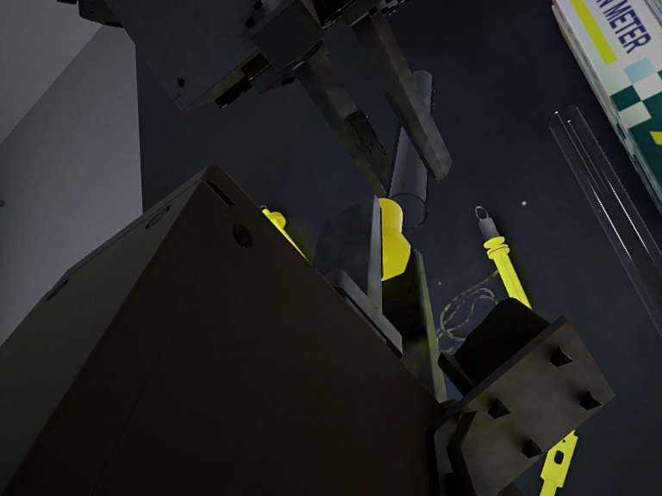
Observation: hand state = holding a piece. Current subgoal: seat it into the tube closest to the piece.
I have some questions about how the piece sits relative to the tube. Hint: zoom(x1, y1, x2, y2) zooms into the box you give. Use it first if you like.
zoom(310, 160, 450, 300)
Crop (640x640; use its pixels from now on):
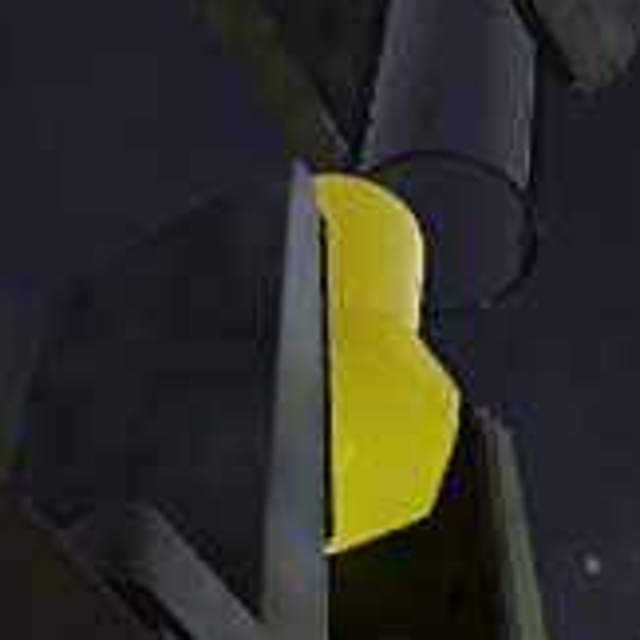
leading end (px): [335, 245]
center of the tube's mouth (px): [435, 238]
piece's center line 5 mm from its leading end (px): [330, 277]
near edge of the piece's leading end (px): [344, 173]
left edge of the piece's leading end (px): [249, 234]
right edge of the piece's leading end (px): [422, 256]
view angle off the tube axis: 35 deg
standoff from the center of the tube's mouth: 1 mm
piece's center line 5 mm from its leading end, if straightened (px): [330, 277]
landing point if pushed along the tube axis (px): [337, 237]
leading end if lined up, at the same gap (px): [434, 247]
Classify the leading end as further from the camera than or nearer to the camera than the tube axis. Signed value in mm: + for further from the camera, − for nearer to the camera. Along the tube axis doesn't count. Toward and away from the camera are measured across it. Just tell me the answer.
1
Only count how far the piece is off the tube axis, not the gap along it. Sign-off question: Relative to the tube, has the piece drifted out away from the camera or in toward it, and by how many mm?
Out away from the camera, 1 mm
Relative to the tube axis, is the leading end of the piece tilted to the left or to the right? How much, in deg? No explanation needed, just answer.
left, 1 deg
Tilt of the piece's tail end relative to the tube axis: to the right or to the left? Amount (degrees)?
right, 1 deg
